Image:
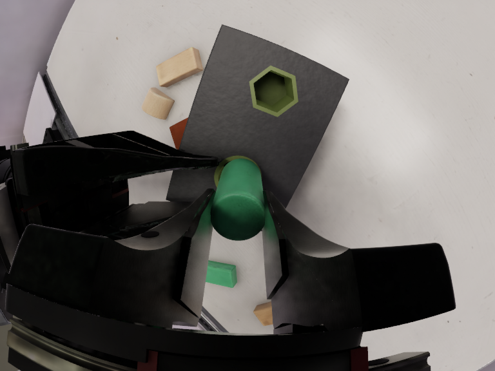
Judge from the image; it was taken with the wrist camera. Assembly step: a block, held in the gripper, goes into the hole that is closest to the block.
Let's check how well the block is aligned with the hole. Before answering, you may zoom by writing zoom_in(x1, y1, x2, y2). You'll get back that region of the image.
zoom_in(170, 100, 310, 240)
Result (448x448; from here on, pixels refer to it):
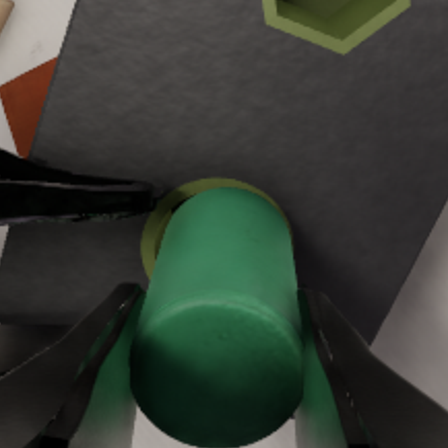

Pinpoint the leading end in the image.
[226, 247]

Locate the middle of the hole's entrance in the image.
[217, 250]

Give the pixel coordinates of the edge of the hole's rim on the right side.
[281, 255]

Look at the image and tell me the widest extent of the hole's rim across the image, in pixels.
126 px

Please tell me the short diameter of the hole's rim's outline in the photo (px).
115 px

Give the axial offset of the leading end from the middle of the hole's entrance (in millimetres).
5 mm

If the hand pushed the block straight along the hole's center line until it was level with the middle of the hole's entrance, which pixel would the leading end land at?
[227, 237]

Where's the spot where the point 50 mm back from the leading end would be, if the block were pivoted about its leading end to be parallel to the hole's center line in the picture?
[219, 362]

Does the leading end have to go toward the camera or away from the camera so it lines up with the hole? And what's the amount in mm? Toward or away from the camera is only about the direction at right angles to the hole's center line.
away, 4 mm

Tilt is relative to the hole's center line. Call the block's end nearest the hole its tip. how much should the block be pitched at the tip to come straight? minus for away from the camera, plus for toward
+4°

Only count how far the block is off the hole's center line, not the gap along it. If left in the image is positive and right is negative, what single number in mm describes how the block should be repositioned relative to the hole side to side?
+2 mm

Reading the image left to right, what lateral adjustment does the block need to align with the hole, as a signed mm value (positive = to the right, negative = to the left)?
-2 mm

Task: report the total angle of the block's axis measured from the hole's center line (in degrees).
4°
